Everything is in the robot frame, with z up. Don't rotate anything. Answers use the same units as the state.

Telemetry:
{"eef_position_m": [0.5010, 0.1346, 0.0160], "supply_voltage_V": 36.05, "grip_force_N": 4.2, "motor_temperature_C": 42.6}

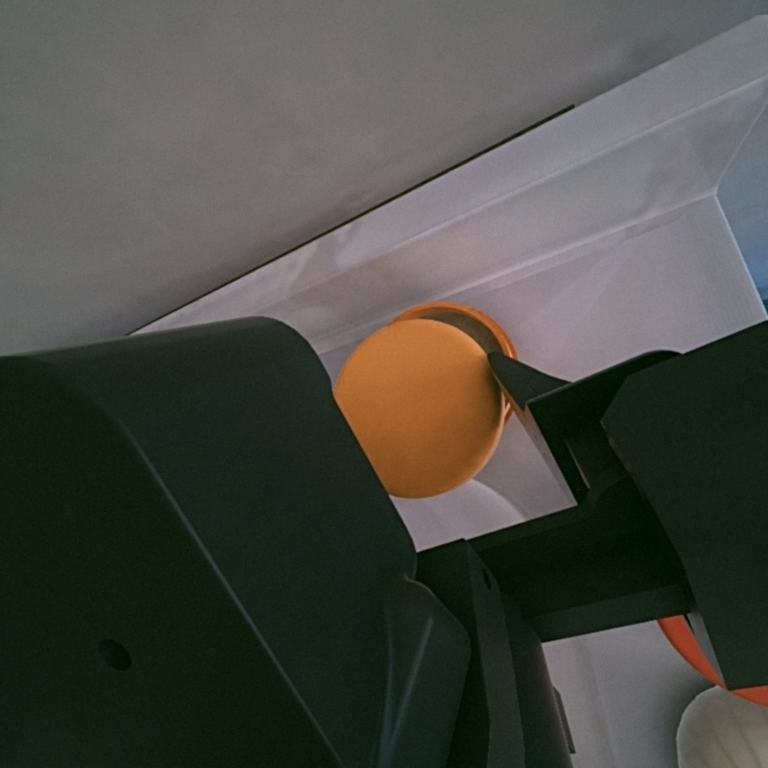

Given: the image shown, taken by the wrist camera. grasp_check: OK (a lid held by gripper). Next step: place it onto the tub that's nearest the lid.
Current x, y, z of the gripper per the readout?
[0.5010, 0.1346, 0.0160]
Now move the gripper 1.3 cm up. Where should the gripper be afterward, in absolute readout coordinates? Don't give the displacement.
[0.5010, 0.1346, 0.0290]
